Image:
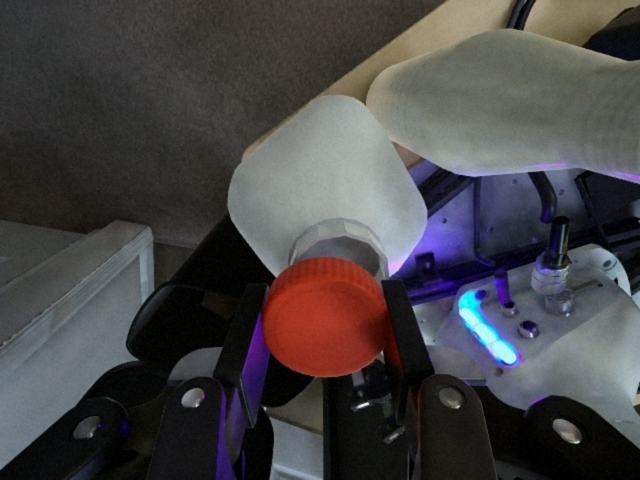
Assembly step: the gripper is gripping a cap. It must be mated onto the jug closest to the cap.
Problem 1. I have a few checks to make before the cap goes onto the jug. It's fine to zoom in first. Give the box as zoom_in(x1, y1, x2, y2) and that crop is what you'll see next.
zoom_in(250, 210, 470, 430)
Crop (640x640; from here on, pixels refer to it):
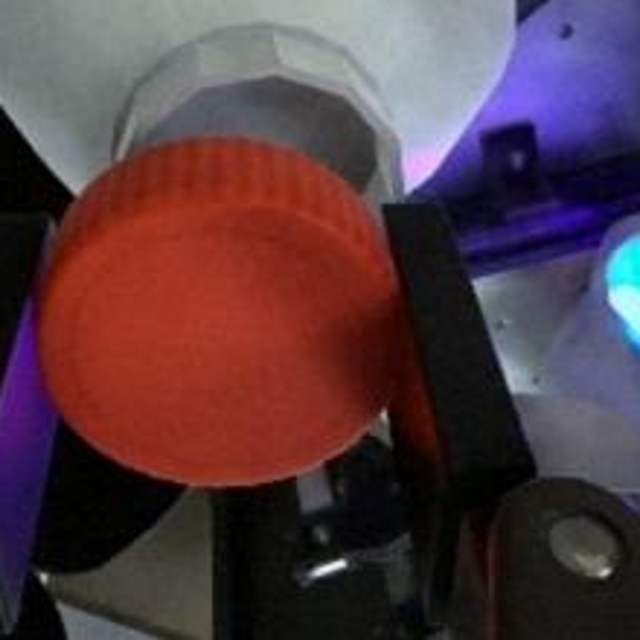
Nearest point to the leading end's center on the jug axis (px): (264, 214)

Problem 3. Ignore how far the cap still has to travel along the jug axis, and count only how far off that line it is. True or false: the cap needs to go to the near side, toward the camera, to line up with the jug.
True

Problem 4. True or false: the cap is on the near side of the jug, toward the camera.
False
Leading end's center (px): (219, 279)
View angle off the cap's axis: 37 degrees
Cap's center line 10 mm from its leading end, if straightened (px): (222, 338)
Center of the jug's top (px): (261, 199)
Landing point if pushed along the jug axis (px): (218, 262)
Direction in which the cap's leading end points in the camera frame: [0.03, -0.41, 0.91]

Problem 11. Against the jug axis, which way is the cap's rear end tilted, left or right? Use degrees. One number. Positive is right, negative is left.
-3

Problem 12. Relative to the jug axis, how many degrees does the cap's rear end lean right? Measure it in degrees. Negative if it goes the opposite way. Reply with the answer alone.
-3
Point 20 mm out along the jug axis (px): (279, 313)
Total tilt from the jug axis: 3 degrees
